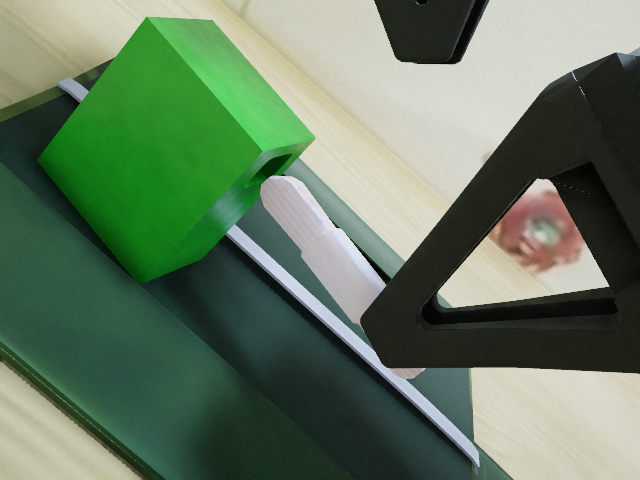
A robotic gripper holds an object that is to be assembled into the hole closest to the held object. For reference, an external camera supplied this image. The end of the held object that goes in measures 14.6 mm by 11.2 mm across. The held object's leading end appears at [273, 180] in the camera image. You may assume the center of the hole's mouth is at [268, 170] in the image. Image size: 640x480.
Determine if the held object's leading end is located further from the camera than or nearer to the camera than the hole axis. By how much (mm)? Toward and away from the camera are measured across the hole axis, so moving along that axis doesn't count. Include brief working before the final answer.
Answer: Leading end at [273, 180], hole at [268, 170]
Gap along the axis ≈ 2.4 mm
Pushed straight in, it lands at [267, 173]
Its miss has a component of 1.6 px further from the camera
Scale that way ≈ 0.84 px/mm
Offset = 1.6 / 0.84 = 1.9 mm
=> Further, 1.9 mm
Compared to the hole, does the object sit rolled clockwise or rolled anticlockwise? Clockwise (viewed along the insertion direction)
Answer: Clockwise
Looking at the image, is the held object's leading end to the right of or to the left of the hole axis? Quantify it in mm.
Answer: Left, 1.0 mm
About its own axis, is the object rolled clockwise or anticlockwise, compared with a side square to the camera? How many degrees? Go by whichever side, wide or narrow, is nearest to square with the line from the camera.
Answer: Anticlockwise, 13 deg
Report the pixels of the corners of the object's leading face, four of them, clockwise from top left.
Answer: [255, 189], [275, 171], [290, 172], [270, 189]
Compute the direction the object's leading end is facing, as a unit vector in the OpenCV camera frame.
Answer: [-0.61, -0.78, 0.12]
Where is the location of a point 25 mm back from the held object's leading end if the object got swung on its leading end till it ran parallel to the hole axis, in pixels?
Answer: [333, 251]
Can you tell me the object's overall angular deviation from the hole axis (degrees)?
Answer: 3 deg
